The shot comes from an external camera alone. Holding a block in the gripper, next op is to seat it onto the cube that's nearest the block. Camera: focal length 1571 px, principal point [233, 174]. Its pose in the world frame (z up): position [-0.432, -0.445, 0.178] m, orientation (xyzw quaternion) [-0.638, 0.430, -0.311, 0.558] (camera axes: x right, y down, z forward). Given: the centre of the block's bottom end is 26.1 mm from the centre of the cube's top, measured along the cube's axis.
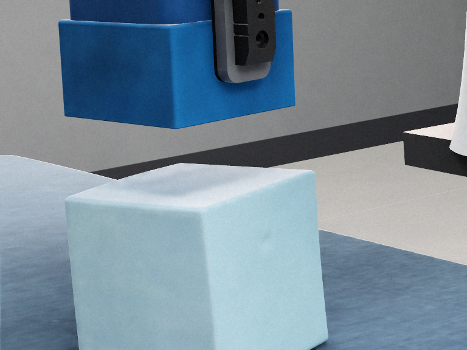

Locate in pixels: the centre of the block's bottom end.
[179, 110]
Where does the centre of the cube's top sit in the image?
[189, 181]
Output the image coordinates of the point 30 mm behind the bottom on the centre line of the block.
[175, 31]
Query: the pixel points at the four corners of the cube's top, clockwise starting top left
[62, 195], [178, 160], [313, 167], [201, 205]
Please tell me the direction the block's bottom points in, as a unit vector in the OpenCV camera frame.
[0.05, 0.98, 0.19]
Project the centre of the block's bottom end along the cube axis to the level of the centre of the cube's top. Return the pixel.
[186, 178]
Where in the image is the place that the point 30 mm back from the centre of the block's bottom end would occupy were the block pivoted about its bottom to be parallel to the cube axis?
[172, 31]
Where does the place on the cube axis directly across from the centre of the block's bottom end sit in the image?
[182, 112]
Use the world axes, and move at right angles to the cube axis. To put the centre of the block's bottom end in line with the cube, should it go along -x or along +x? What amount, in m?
-x, 0.0043 m
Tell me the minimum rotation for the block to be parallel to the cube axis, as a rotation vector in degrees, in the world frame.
[-2, -1, 0]
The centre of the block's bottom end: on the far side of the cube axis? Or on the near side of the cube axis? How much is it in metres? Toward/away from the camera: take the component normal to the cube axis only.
Far side, 0.0055 m
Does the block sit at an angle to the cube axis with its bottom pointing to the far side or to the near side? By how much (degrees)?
0 deg
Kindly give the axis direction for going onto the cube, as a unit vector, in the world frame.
[0.00, 0.00, -1.00]
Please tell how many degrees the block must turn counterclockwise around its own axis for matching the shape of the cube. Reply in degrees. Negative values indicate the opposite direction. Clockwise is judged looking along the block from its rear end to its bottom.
+8
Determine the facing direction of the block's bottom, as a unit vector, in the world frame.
[-0.01, 0.04, -1.00]
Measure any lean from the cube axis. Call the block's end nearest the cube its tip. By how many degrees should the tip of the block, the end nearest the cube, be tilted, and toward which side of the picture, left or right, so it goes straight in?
2° to the right
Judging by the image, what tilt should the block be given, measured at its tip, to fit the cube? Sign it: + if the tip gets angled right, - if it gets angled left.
2°
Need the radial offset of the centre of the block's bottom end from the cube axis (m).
0.0056 m
